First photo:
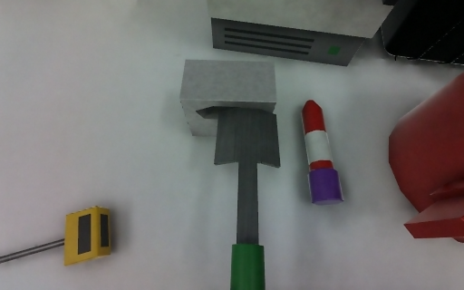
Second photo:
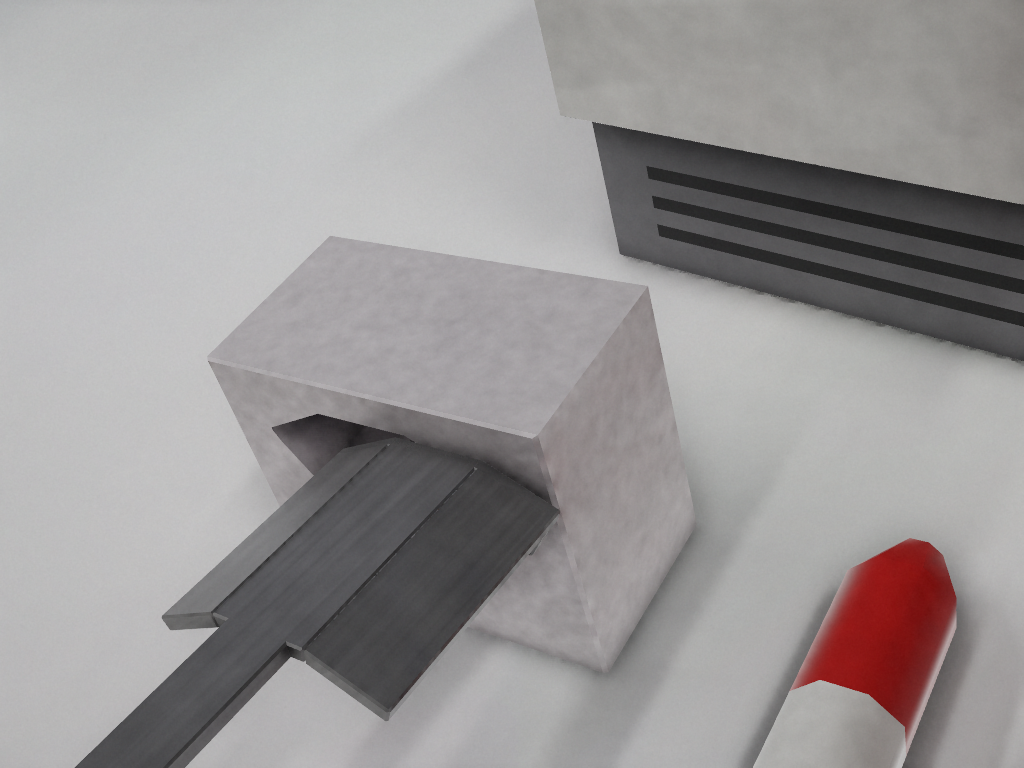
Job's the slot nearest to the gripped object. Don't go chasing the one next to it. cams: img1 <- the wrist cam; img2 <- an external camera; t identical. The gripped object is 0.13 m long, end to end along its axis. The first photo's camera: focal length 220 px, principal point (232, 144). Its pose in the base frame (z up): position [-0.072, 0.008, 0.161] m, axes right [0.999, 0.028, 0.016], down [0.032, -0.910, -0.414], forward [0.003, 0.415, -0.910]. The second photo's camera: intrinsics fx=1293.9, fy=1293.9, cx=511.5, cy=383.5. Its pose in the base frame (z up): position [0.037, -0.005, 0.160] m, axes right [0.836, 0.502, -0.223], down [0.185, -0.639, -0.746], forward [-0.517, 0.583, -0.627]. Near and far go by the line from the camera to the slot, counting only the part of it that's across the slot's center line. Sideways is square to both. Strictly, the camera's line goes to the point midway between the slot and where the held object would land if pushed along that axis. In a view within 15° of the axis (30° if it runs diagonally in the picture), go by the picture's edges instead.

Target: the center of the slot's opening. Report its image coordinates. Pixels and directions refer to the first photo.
(225, 113)
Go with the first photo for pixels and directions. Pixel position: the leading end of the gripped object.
(247, 114)
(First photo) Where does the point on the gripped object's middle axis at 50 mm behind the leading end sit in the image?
(246, 186)
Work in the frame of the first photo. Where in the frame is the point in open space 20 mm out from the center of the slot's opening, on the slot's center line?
(224, 140)
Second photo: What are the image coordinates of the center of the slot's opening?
(376, 463)
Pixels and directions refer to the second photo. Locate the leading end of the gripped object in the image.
(448, 485)
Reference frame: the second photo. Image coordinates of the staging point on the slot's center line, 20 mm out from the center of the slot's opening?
(294, 561)
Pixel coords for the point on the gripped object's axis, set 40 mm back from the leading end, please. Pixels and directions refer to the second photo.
(259, 682)
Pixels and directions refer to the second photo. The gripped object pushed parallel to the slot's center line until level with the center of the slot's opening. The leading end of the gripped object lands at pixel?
(453, 479)
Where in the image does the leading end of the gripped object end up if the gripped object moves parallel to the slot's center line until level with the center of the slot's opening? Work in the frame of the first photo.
(247, 113)
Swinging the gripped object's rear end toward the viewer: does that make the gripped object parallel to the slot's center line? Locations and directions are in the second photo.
No
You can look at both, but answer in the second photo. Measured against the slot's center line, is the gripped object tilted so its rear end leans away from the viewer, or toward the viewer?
Toward
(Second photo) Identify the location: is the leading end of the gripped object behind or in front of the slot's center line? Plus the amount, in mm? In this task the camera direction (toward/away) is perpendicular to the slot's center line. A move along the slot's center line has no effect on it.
In front, 10 mm
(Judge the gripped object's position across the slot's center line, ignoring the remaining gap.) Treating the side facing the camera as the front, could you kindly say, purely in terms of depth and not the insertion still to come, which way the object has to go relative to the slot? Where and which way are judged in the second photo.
Toward the back
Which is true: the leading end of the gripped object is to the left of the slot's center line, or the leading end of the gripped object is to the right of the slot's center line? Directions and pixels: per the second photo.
Right
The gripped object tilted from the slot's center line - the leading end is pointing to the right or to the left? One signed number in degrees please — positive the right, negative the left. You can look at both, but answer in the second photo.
+5.2
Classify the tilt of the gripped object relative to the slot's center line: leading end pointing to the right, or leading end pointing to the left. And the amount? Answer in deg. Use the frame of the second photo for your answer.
Right, 5.2°
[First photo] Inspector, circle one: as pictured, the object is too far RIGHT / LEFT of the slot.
Right
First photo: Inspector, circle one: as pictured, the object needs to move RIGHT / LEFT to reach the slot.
Left
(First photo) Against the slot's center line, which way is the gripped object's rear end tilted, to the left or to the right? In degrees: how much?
Left, 0.7°
